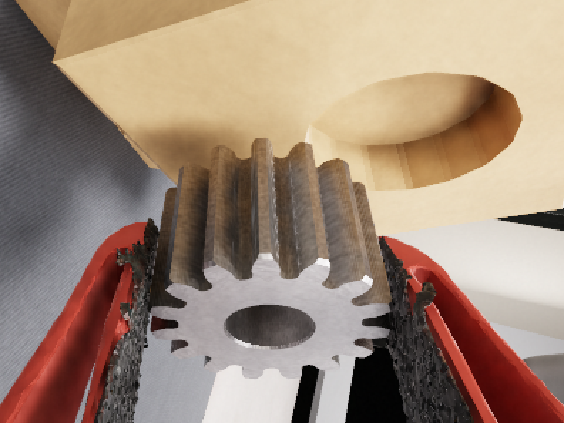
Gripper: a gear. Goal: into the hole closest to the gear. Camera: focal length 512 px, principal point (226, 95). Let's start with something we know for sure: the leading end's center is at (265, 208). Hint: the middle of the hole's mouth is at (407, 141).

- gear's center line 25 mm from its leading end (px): (269, 325)
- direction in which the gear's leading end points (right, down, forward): [0.03, -0.63, 0.78]
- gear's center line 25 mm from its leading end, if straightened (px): (269, 337)
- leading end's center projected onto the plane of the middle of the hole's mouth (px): (263, 159)
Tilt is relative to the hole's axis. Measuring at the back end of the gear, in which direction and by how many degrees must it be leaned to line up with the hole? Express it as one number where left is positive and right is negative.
+2°
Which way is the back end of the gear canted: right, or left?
It's canted right.
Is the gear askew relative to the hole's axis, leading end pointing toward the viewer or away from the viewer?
away
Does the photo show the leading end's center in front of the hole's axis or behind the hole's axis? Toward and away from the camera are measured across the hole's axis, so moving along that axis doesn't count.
behind
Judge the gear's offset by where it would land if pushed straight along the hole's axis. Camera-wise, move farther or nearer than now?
Nearer
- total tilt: 12°
